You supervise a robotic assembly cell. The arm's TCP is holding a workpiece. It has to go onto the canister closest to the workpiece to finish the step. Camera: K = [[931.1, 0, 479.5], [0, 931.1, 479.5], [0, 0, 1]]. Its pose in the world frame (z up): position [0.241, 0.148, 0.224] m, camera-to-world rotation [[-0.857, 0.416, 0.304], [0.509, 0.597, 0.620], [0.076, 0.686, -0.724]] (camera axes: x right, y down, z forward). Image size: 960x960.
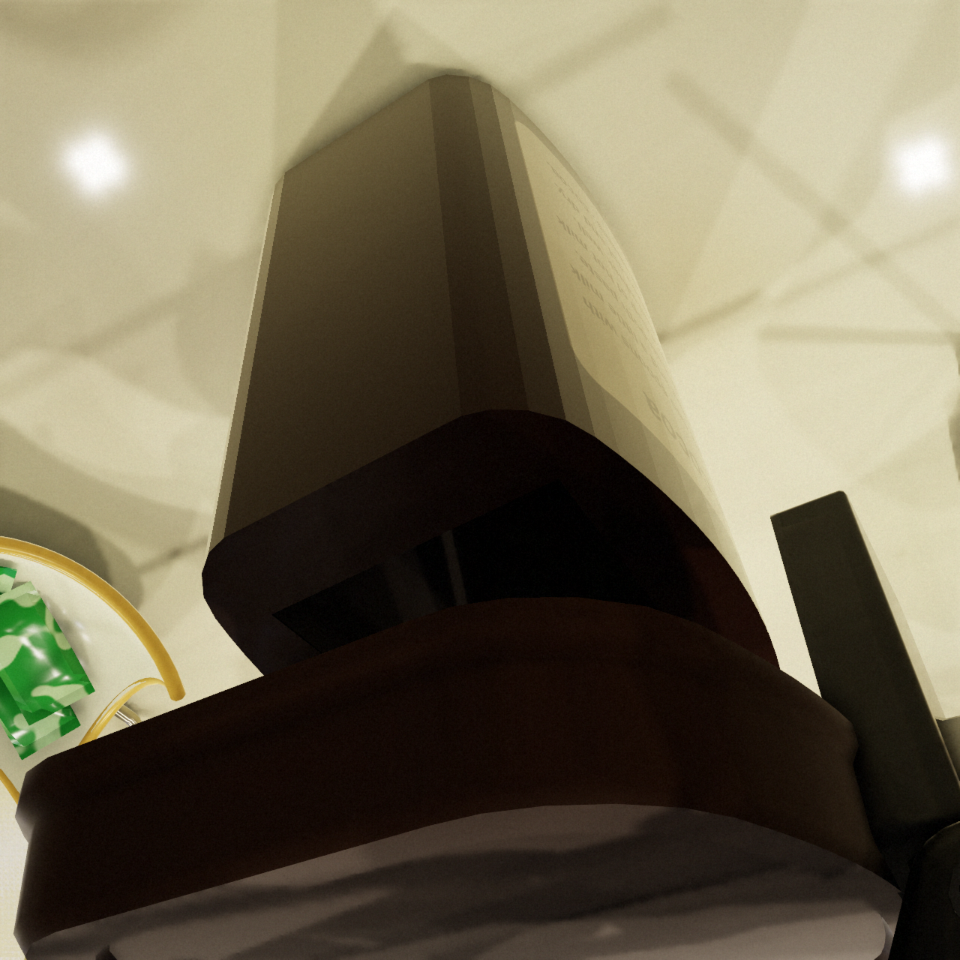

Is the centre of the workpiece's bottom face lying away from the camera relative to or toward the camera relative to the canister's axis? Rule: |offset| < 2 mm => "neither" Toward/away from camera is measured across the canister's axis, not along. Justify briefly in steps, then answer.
Leading end at [543, 844], canister at [529, 671]
Gap along the axis ≈ 32.9 mm
Pushed straight on, it lands at [512, 601]
Its miss has a component of 70.8 px toward the camera
Scale that way ≈ 4.38 px/mm
Offset = 70.8 / 4.38 = 16.2 mm
=> Toward

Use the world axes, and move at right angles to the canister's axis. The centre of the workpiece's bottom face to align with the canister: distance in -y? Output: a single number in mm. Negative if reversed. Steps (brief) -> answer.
Move right ≈ 1.2 mm, along [-0.91, 0.41, 0.00]
Move away from the camera ≈ 16.2 mm, along [0.41, 0.91, 0.00]
y: 1.2 × 0.41 + 16.2 × 0.91 = 15.2 mm
=> -15.2

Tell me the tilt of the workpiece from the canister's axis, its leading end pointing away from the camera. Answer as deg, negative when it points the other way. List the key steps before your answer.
Leading end at [543, 844]
10 mm back along its center line: [556, 946]
If it were straight, that would be at [556, 942]
The difference has a component of 5.5 px away from the camera
At about 3.79 px/mm, that's 5.5 / 3.79 = 1.5 mm
Its back end leans asin(1.5 / 10) = 9° that way, so its leading end points toward the camera
=> -9

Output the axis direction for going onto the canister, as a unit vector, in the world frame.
[0.00, 0.00, -1.00]

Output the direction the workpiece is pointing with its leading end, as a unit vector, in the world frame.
[-0.06, -0.13, -0.99]

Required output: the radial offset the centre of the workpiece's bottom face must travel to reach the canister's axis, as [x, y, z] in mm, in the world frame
[5.6, 15.2, 0.0]

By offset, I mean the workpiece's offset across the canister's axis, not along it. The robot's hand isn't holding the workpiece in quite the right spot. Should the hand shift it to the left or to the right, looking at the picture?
It should shift it to the right.

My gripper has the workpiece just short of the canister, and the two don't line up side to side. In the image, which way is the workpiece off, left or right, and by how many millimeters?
Left, 1.2 mm

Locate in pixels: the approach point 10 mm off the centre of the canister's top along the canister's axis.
[538, 732]

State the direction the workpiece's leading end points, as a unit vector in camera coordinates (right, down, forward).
[-0.09, -0.78, 0.62]
